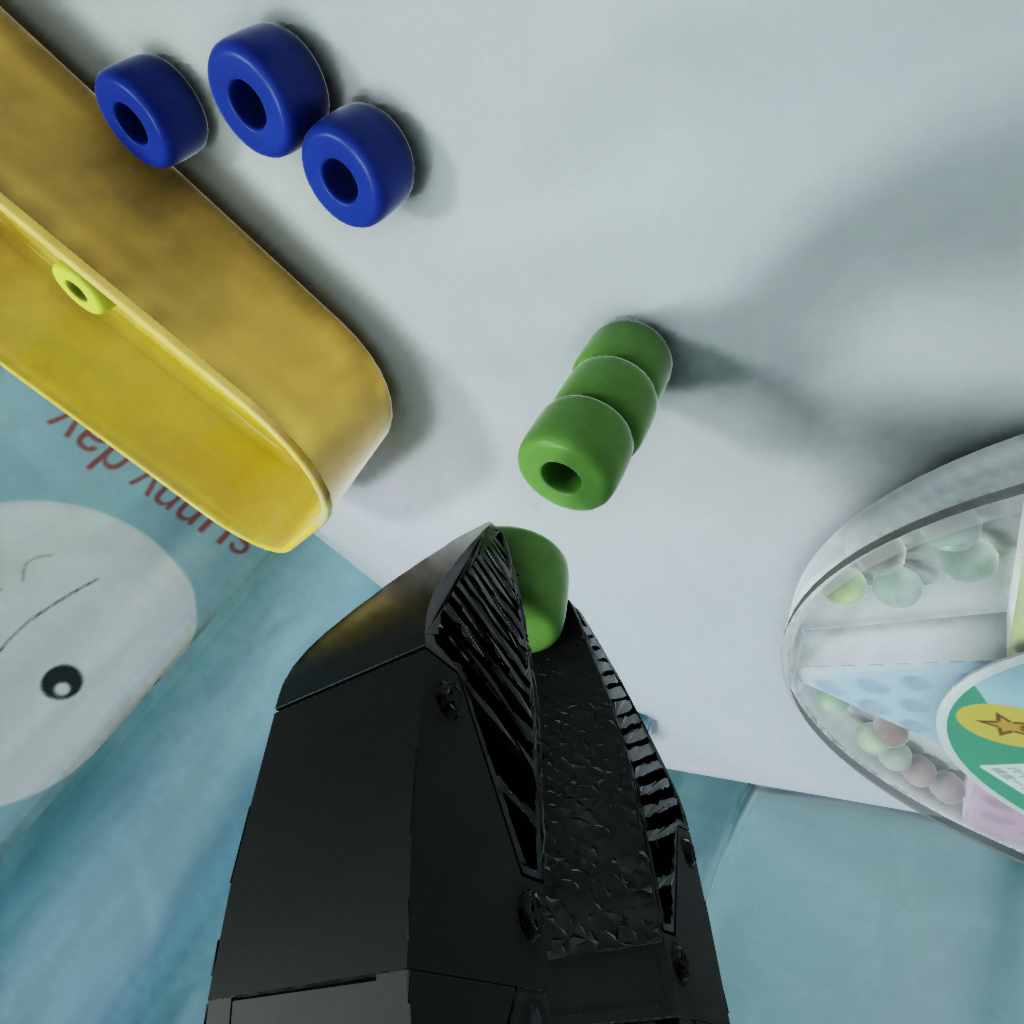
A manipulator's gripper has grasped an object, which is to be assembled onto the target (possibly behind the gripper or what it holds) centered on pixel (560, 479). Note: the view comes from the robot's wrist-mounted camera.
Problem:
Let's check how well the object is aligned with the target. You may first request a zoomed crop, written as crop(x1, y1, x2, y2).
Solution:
crop(400, 330, 650, 580)
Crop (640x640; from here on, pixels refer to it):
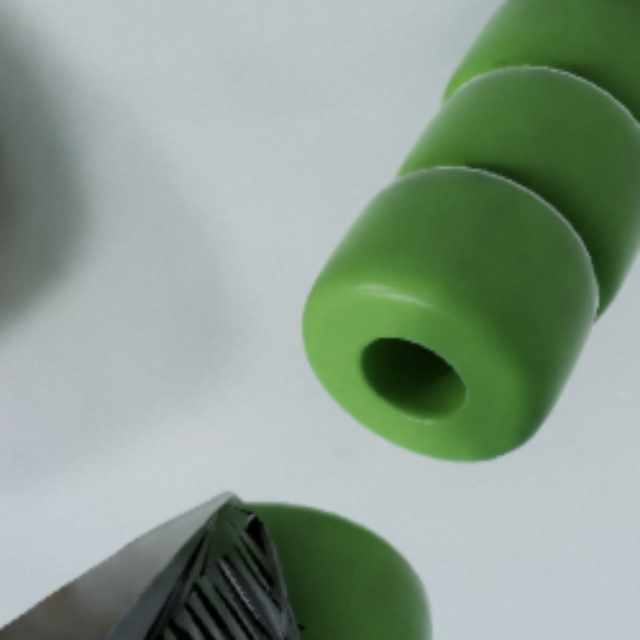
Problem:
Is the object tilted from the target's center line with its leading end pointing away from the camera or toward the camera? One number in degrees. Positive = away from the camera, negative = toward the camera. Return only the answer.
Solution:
10
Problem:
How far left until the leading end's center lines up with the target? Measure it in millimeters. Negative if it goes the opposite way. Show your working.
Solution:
Leading end at [287, 582], target at [411, 381]
Gap along the axis ≈ 26.5 mm
Pushed straight on, it lands at [404, 381]
Its miss has a component of 6.5 px left
Scale that way ≈ 9.81 px/mm
Offset = 6.5 / 9.81 = 0.7 mm
=> -0.7
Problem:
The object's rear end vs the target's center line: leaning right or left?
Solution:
right
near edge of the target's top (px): [453, 311]
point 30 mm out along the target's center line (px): [277, 613]
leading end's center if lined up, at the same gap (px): [294, 583]
